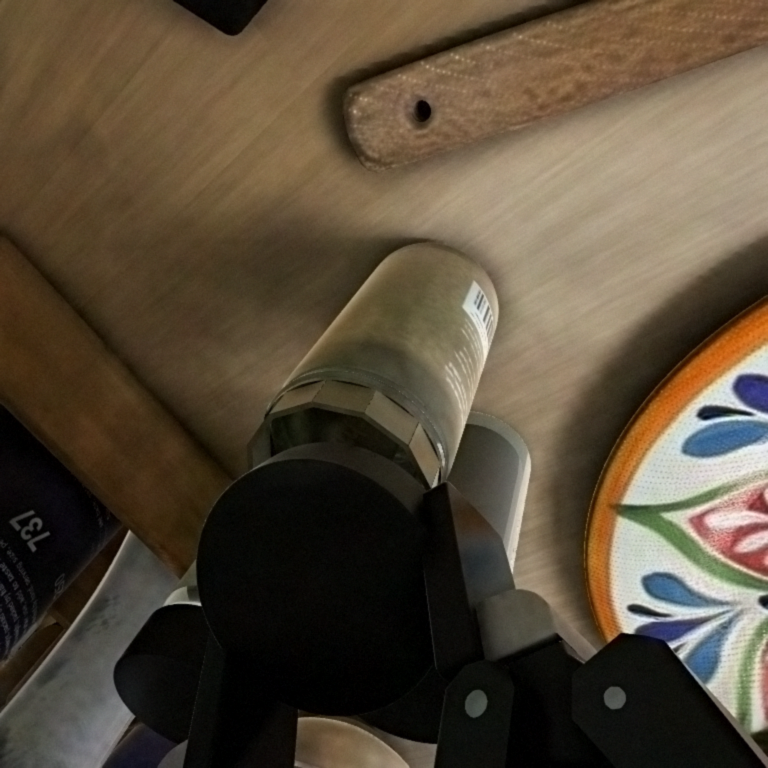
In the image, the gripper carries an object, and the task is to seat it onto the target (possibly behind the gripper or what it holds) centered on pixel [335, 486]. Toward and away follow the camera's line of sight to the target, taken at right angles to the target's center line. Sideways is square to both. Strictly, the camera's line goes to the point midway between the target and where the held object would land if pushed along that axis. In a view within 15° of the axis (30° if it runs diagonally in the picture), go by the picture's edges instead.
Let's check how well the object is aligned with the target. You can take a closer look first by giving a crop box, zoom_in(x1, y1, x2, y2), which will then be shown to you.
zoom_in(250, 250, 660, 660)
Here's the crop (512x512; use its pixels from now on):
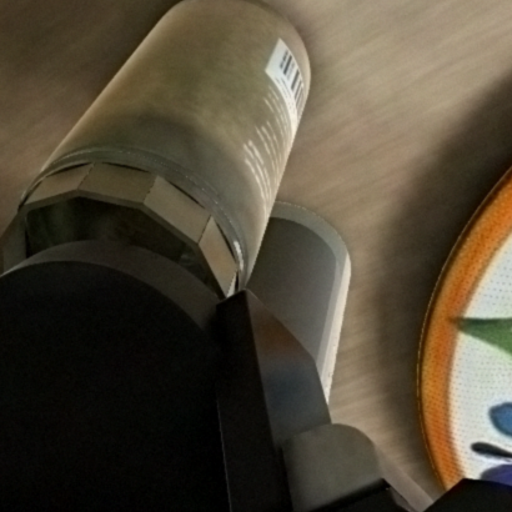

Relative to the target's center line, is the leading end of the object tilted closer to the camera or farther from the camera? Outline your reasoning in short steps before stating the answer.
If it were straight, the object would be seen about 50° from end-on
It's seen about 31° from end-on
Its rear end leans 50 - 31 = 19° closer to the camera, so its leading end points farther from the camera
Final answer: Farther

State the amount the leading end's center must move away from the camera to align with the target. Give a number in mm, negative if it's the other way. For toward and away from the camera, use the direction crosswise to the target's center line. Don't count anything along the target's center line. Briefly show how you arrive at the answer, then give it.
Leading end at (109, 391), target at (106, 295)
Gap along the axis ≈ 19.1 mm
Pushed straight on, it lands at (144, 316)
Its miss has a component of 2.0 px farther from the camera
Scale that way ≈ 3.98 px/mm
Offset = 2.0 / 3.98 = 0.5 mm
Final answer: -0.5

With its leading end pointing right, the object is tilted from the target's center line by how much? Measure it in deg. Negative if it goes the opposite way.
9

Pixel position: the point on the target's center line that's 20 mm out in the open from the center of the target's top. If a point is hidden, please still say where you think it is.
(64, 371)

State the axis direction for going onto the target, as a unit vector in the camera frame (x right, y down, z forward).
[0.28, -0.49, 0.82]

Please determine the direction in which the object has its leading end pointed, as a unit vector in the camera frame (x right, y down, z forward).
[0.29, -0.15, 0.95]

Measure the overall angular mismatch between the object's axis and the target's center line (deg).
21 degrees
